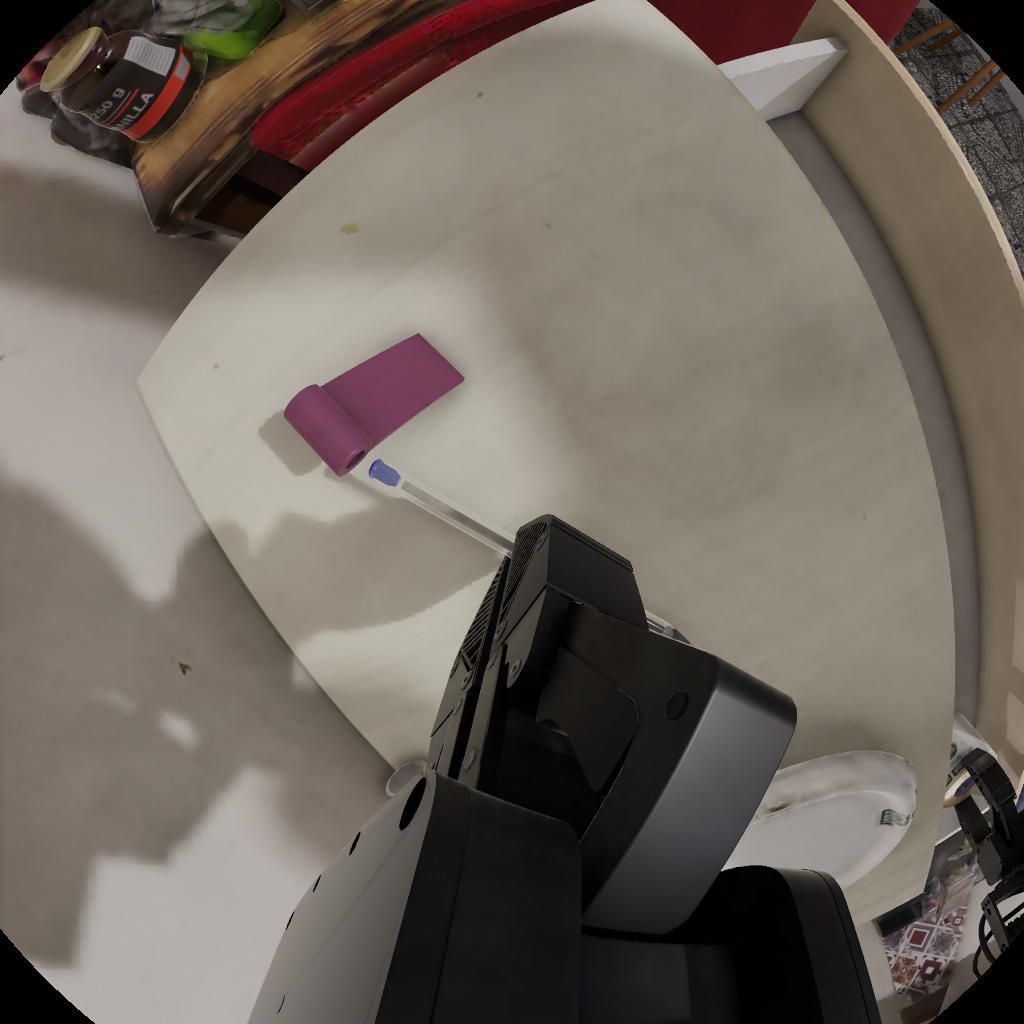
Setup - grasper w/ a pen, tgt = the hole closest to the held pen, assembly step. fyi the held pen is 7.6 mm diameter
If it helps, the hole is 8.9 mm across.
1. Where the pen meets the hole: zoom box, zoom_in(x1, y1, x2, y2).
zoom_in(290, 420, 440, 570)
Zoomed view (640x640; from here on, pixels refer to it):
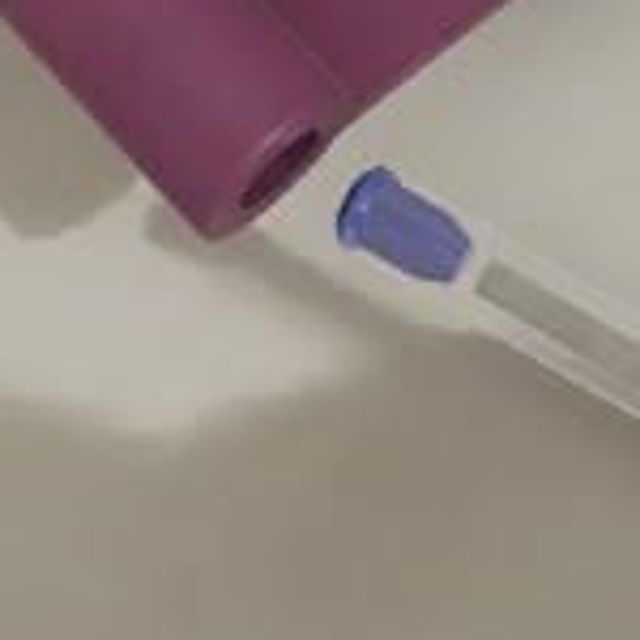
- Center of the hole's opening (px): [279, 169]
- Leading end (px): [351, 198]
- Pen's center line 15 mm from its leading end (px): [503, 287]
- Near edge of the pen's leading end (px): [344, 191]
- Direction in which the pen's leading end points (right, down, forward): [-0.86, -0.50, -0.10]
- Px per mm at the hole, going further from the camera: 2.8
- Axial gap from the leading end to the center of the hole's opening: 4.6 mm
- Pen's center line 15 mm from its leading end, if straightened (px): [474, 326]
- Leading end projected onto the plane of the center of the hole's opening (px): [314, 160]
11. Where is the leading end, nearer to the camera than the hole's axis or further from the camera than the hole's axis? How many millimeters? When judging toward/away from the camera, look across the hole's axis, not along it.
7.0 mm further
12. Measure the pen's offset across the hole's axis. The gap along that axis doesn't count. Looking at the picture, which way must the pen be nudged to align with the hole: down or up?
Down
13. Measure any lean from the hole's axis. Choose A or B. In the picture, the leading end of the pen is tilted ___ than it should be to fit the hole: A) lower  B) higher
A
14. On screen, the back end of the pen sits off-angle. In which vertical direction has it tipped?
Up
